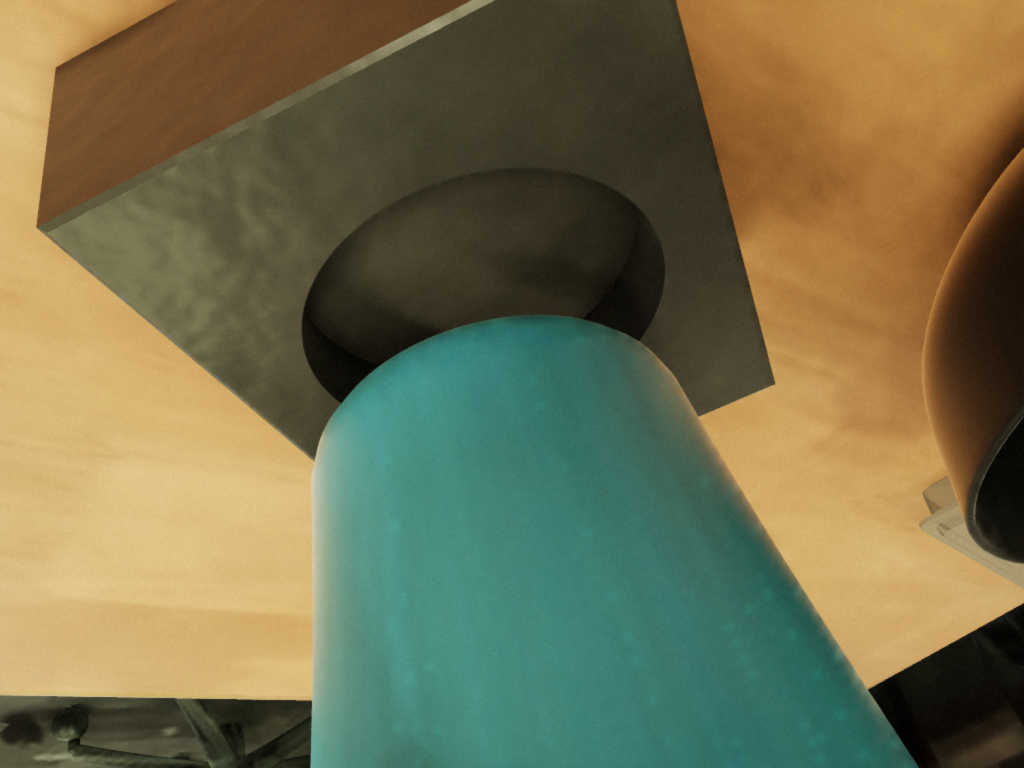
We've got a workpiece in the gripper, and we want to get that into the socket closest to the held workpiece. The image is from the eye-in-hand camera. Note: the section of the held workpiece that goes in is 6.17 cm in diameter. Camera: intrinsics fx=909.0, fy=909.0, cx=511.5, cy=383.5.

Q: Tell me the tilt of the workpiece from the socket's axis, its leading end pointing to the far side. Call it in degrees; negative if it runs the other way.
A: 0

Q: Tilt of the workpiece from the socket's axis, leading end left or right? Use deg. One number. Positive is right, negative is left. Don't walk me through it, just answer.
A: 0

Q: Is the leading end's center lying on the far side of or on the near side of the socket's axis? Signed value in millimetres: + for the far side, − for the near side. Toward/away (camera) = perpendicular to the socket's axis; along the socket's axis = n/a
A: 3.9

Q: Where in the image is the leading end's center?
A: [493, 423]

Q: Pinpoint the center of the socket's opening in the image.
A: [489, 319]

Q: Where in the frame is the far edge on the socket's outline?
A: [518, 421]

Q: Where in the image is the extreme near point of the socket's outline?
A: [449, 178]

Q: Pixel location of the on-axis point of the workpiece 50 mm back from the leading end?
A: [577, 723]

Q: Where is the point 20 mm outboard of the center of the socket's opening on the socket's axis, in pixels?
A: [517, 408]

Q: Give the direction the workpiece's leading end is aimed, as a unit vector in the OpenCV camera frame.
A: [-0.23, -0.76, 0.60]

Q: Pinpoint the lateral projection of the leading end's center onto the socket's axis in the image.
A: [515, 402]

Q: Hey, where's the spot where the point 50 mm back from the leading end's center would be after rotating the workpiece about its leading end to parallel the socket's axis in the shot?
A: [578, 722]

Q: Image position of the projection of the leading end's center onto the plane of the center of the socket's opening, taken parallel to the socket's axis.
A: [469, 340]
